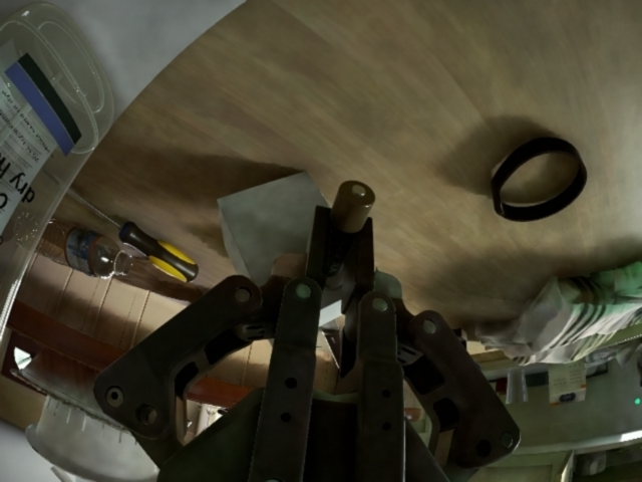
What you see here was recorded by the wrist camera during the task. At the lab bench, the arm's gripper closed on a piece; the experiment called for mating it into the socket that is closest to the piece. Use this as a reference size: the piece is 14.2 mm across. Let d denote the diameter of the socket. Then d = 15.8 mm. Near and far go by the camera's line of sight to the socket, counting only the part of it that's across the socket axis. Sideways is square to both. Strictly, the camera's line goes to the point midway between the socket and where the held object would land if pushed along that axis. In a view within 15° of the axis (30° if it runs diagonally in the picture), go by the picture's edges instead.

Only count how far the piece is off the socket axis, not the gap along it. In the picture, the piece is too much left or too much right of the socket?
Too much left
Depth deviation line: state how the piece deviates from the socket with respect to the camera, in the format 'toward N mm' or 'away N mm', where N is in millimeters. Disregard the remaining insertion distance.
away 1.8 mm
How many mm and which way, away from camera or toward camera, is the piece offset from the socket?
1.8 mm away from the camera.
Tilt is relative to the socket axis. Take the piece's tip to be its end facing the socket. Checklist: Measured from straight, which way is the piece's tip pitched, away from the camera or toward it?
The tip is pitched 9° toward the camera.
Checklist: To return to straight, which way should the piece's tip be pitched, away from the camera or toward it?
The tip should be pitched 9° away from the camera.
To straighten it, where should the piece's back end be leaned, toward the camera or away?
It should be leaned toward the camera.
